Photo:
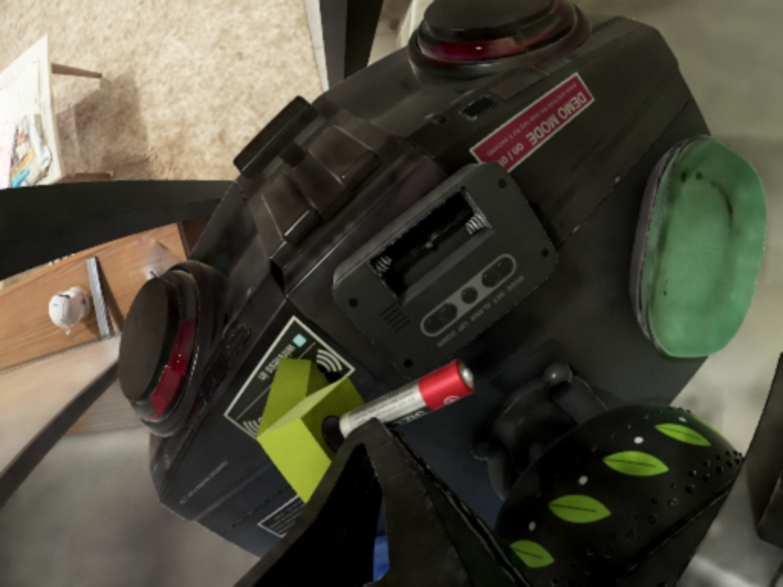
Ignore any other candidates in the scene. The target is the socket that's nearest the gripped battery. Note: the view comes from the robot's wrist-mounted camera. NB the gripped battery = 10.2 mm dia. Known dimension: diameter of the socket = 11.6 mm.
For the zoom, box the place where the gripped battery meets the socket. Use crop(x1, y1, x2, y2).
crop(280, 370, 440, 530)
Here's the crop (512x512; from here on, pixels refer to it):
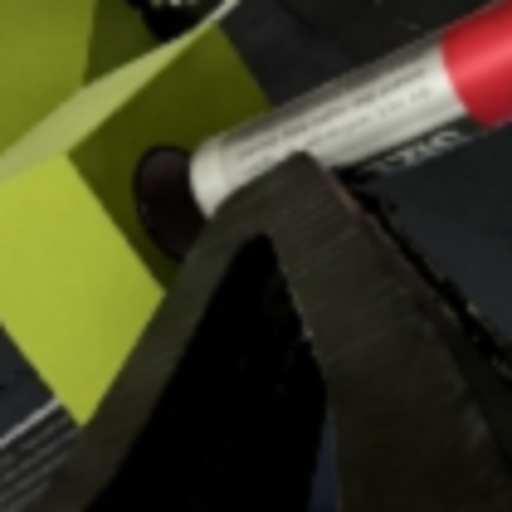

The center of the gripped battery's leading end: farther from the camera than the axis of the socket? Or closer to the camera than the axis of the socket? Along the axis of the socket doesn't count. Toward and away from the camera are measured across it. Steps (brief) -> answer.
Leading end at (222, 187), socket at (181, 204)
Gap along the axis ≈ 3.5 mm
Pushed straight in, it lands at (198, 197)
Its miss has a component of 18.7 px farther from the camera
Scale that way ≈ 6.29 px/mm
Offset = 18.7 / 6.29 = 3.0 mm
=> Farther

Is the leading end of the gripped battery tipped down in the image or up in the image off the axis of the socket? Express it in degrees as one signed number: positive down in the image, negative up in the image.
0

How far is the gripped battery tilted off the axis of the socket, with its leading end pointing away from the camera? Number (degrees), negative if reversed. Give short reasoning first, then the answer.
If it were straight, the gripped battery would be seen about 51° from end-on
It's seen about 53° from end-on
Its rear end leans 53 - 51 = 2° farther from the camera, so its leading end points closer to the camera
=> -2
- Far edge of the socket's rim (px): (214, 191)
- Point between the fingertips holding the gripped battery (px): (298, 213)
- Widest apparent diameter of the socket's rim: 113 px
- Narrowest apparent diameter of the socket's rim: 74 px
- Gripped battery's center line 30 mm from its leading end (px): (467, 78)
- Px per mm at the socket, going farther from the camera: 6.4
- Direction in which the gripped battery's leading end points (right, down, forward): [-0.79, 0.50, 0.36]
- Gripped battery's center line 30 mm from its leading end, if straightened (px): (463, 82)
